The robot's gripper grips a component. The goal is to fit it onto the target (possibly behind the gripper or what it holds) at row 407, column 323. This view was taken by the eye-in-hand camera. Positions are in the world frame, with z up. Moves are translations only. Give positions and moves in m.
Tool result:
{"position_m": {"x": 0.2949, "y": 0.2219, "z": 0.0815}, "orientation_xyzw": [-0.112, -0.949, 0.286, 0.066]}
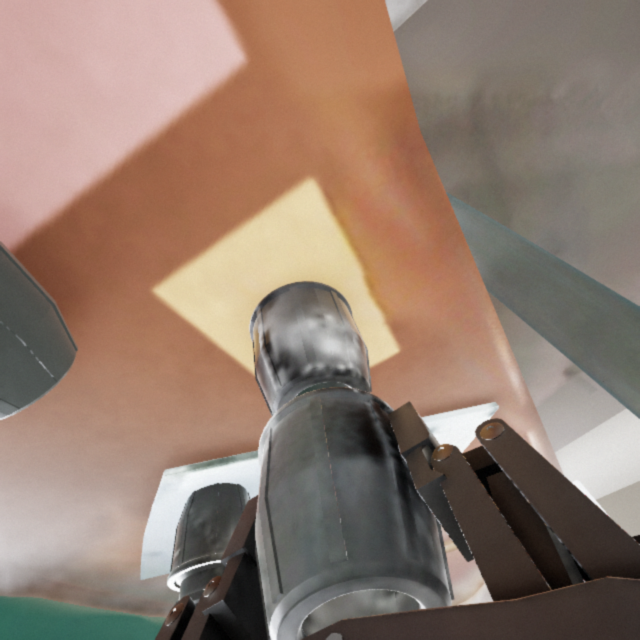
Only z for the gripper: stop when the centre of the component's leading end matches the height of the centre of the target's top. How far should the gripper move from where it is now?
{"x": 0.0000, "y": 0.0000, "z": -0.0135}

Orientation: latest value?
[-0.112, -0.949, 0.286, 0.066]
